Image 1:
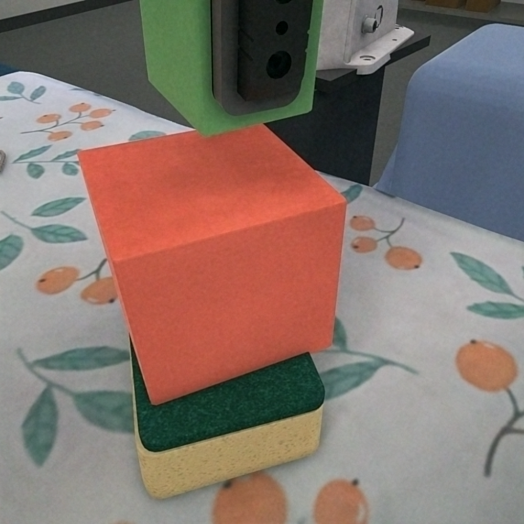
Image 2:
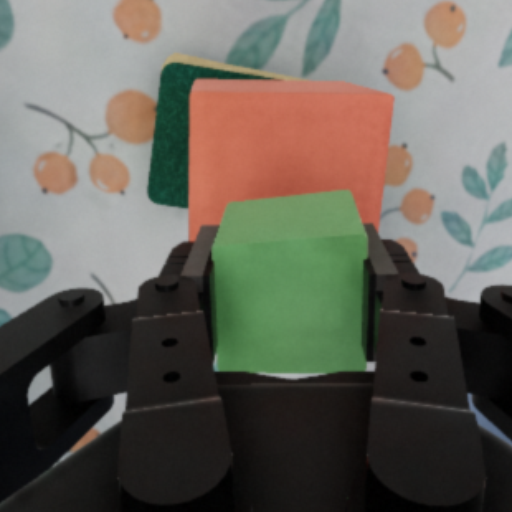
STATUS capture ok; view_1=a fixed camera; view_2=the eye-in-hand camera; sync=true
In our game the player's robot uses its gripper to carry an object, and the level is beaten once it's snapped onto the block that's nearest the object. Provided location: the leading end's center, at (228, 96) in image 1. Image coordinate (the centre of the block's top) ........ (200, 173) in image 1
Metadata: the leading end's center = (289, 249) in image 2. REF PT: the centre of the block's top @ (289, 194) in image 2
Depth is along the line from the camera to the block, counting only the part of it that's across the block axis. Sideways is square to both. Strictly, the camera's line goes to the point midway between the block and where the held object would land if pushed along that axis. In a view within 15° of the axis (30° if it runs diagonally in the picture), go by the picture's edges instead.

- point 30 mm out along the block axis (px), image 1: (189, 81)
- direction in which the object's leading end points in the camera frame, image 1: [-0.02, 0.69, 0.72]
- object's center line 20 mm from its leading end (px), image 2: (290, 275)
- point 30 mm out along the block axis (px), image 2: (303, 222)
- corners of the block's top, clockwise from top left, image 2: (188, 88), (395, 94), (377, 288), (187, 290)
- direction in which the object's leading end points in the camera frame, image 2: [0.02, -0.23, 0.97]
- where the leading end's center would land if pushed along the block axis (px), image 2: (279, 223)
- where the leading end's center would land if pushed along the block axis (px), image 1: (233, 170)
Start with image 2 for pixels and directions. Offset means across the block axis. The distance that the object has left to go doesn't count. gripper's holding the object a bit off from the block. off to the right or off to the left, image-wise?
to the left
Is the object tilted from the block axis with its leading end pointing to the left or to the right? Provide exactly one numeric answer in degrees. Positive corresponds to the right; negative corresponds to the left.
6
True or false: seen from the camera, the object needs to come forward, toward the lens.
True
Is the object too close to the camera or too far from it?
Too far
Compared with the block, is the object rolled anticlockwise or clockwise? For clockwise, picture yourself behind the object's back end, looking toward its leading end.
anticlockwise
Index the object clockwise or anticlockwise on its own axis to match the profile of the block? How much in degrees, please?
clockwise, 3 degrees
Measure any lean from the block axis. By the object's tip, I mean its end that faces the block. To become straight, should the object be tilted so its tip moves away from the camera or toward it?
It should be tilted so its tip moves toward the camera.
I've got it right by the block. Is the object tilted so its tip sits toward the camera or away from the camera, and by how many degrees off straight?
Tip away from the camera, 4°
